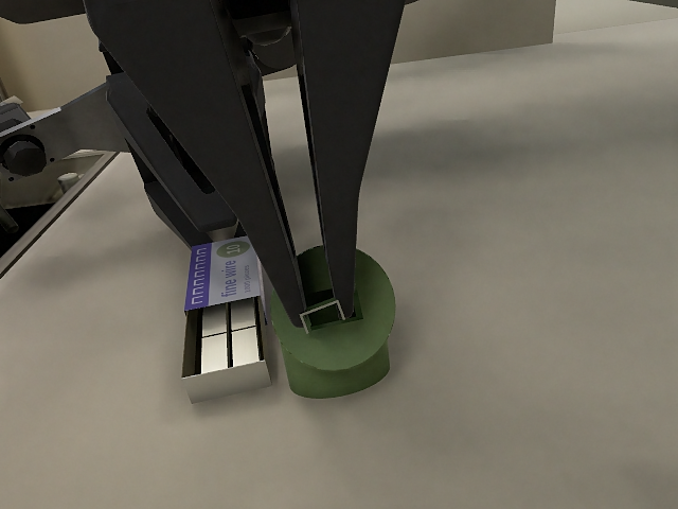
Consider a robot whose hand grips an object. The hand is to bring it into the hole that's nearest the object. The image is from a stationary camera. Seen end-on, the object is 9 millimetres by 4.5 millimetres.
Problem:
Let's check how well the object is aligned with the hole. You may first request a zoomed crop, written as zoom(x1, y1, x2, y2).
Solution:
zoom(260, 240, 390, 370)
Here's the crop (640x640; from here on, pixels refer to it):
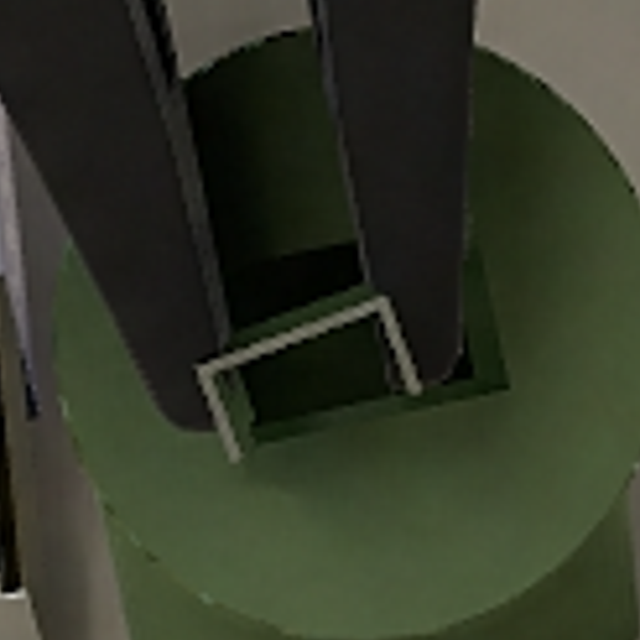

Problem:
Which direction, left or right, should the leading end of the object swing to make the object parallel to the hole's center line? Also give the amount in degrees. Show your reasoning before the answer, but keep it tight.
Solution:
Leading end at (308, 349)
20 mm back along its center line: (308, 371)
If it were straight, that would be at (335, 362)
The difference has a component of 26.6 px left
At about 21.52 px/mm, that's 26.6 / 21.52 = 1.2 mm
Its tail end leans asin(1.2 / 20) = 3° that way, so its leading end points right
=> 3° left

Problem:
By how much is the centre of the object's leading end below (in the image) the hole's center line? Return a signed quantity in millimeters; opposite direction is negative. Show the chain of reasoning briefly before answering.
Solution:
Leading end at (308, 349), hole at (365, 329)
Gap along the axis ≈ 1.4 mm
Pushed straight in, it lands at (307, 348)
Its miss has a component of 18.6 px toward the bottom of the picture
Scale that way ≈ 18.33 px/mm
Offset = 18.6 / 18.33 = 1.0 mm
=> 1.0

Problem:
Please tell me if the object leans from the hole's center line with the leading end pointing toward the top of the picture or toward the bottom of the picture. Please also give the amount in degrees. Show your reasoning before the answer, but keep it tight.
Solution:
Leading end at (308, 349)
20 mm back along its center line: (308, 371)
If it were straight, that would be at (335, 362)
The difference has a component of 9.1 px toward the bottom of the picture
At about 21.69 px/mm, that's 9.1 / 21.69 = 0.4 mm
Its tail end leans asin(0.4 / 20) = 1° that way, so its leading end points toward the top of the picture
=> 1° up

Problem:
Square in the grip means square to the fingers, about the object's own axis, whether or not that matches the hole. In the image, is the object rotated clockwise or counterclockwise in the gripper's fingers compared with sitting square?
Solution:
counterclockwise

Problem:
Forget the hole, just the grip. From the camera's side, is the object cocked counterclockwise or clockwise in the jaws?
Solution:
counterclockwise

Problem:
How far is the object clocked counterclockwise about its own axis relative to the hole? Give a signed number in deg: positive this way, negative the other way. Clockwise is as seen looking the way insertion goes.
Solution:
9

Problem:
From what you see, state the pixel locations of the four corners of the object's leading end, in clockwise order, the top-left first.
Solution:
(216, 339), (371, 280), (401, 358), (245, 417)

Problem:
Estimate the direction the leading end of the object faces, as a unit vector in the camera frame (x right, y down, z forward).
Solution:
[-0.03, 0.06, 1.00]
